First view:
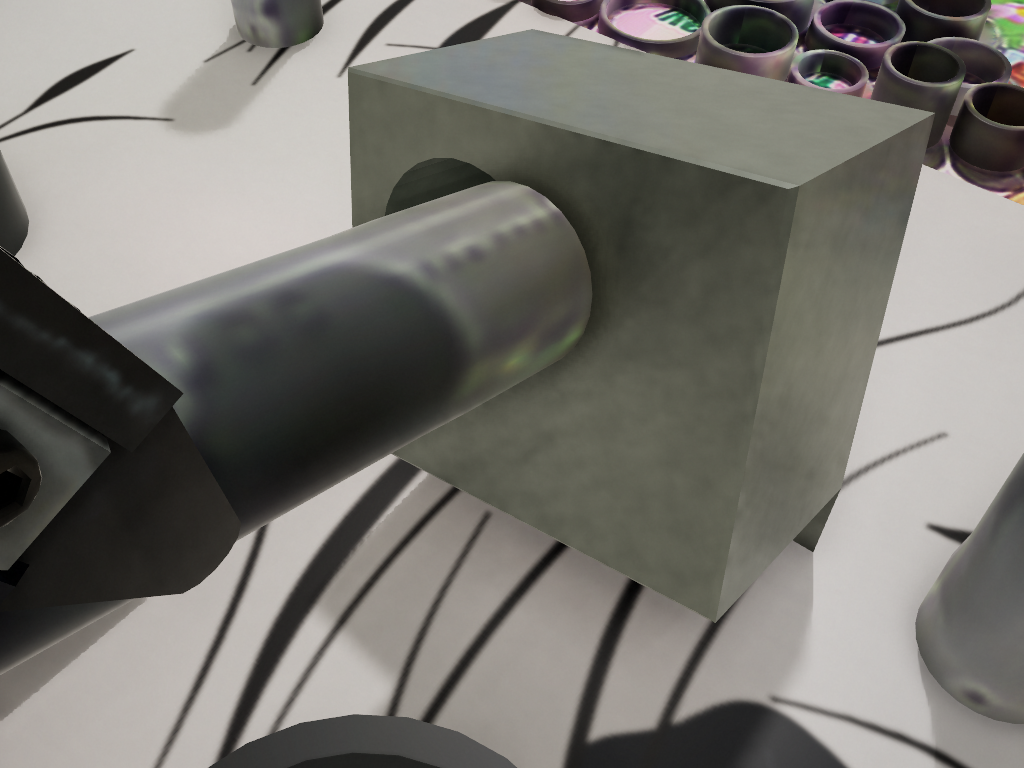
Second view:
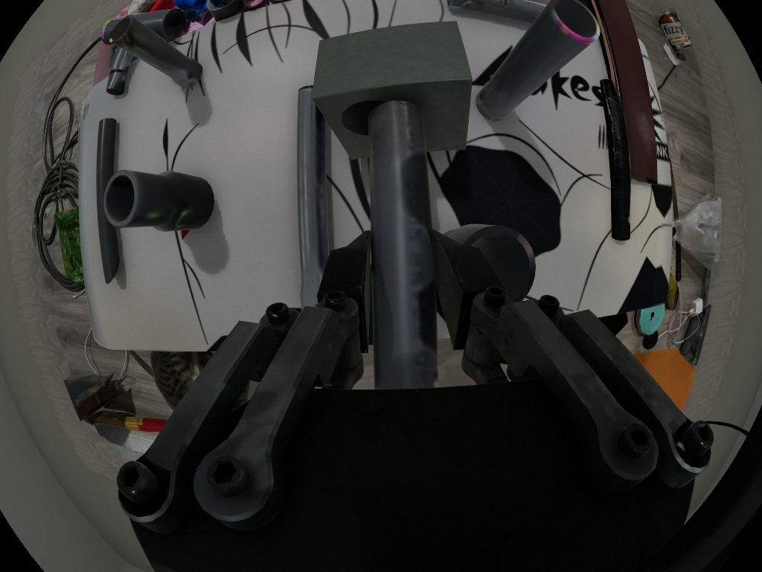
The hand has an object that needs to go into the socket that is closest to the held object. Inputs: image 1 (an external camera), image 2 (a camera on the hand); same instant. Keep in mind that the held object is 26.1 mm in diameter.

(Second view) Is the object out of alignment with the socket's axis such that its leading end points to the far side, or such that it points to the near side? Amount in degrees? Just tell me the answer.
Far side, 1°
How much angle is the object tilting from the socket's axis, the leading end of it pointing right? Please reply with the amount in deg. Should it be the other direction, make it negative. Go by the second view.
0
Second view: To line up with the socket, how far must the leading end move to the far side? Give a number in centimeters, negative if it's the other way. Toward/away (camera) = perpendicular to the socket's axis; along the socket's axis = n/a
0.48
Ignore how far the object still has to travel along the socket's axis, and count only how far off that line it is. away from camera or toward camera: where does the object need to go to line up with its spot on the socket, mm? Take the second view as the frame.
away from camera, 4.8 mm
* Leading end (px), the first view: [513, 275]
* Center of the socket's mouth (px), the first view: [459, 263]
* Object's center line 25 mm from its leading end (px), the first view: [386, 332]
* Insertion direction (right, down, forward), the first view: [0.62, -0.36, 0.69]
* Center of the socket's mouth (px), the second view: [372, 119]
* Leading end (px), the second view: [395, 117]
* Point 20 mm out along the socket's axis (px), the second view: [372, 152]
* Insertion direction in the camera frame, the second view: [-0.02, -1.00, 0.09]
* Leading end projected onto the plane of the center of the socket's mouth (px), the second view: [395, 113]
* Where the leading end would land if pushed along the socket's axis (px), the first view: [525, 270]
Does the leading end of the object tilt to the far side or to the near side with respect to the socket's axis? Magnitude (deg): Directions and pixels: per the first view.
Far side, 1°
